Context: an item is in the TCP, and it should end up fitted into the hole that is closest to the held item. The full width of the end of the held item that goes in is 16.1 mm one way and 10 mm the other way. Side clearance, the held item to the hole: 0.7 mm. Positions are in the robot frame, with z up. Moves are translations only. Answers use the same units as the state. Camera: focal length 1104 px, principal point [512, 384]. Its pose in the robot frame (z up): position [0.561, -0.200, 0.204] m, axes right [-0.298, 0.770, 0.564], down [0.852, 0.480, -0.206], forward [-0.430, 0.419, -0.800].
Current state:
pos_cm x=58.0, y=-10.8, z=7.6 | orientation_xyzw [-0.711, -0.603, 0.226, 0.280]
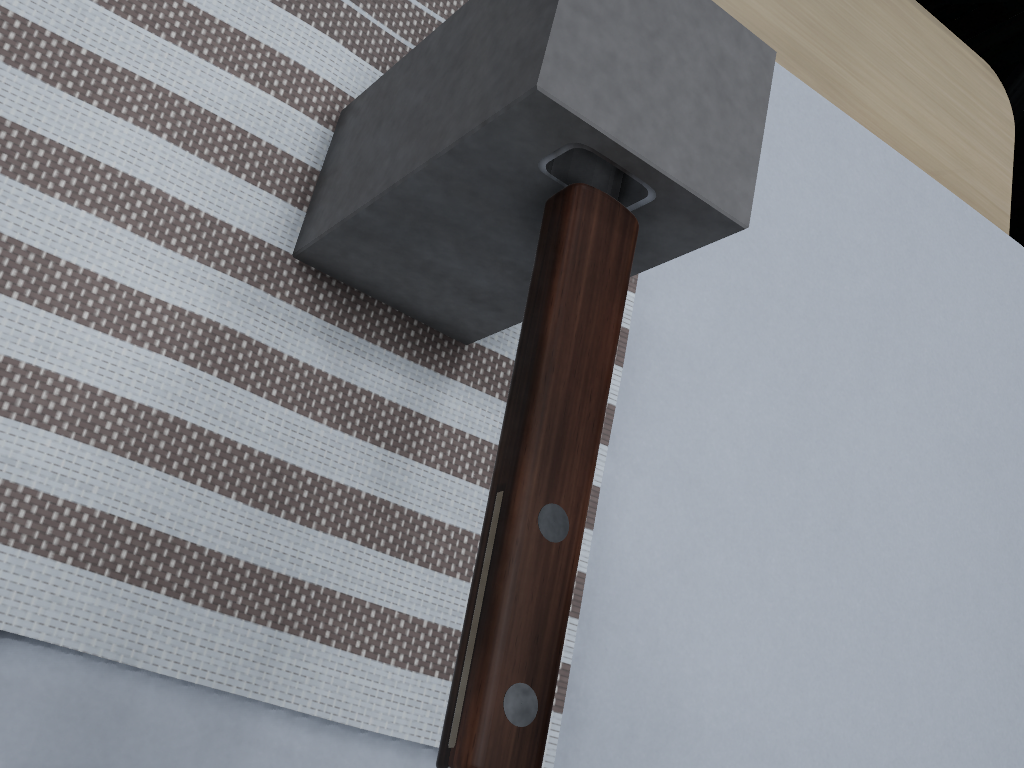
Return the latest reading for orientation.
[-0.711, -0.603, 0.226, 0.280]
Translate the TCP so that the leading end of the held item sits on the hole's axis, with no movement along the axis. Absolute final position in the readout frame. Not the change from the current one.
x=58.0, y=-11.0, z=7.8
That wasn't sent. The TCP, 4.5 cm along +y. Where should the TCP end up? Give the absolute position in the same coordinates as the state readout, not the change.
x=58.0, y=-6.3, z=7.6
